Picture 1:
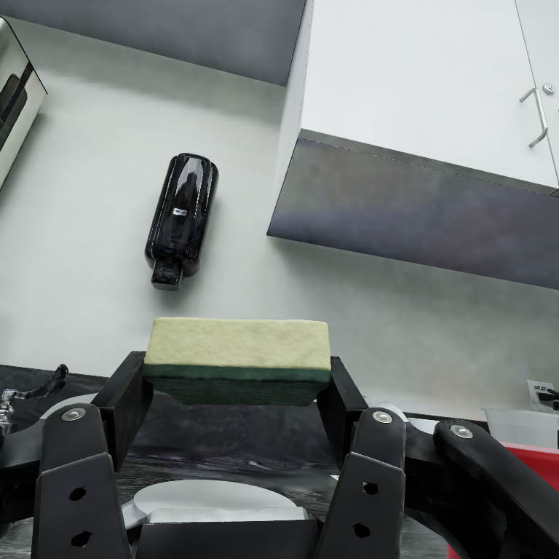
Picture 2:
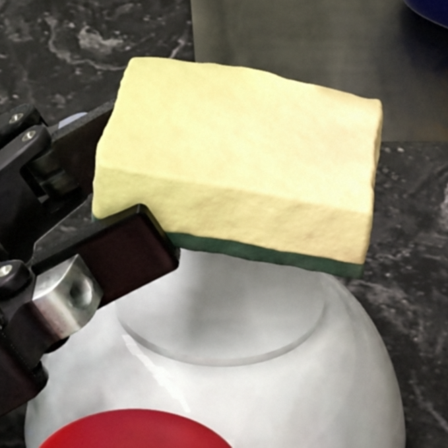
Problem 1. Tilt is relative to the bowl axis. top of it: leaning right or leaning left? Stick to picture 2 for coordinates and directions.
right
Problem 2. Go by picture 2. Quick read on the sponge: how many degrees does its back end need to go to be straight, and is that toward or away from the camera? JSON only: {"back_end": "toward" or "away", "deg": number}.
{"back_end": "toward", "deg": 4}
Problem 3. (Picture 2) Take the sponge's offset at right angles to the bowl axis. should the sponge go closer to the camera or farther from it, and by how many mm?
farther from the camera, 2.6 mm
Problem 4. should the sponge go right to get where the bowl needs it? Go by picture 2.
no
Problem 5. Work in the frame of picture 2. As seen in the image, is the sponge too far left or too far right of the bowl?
Too far right
